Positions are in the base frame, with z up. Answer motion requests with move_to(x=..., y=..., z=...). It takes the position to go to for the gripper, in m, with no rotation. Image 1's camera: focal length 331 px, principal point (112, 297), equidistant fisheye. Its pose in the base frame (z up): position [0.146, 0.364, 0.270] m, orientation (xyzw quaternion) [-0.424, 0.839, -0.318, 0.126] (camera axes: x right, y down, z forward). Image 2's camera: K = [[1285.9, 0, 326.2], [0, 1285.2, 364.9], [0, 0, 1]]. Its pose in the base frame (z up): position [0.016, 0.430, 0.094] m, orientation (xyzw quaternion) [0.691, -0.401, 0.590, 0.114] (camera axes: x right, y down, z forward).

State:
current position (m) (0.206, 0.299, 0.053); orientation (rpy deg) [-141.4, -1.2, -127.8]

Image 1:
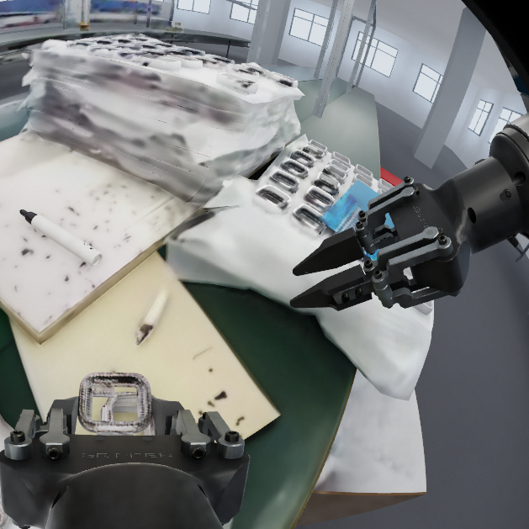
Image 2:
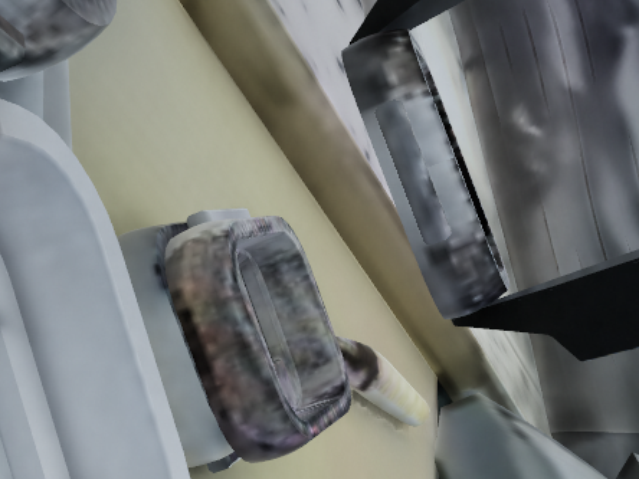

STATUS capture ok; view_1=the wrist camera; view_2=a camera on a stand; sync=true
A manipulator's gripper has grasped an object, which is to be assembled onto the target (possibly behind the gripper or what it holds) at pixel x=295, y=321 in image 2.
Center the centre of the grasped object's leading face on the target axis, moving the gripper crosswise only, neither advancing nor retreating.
move_to(x=0.195, y=0.287, z=0.053)
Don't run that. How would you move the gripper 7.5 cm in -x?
move_to(x=0.131, y=0.299, z=0.053)
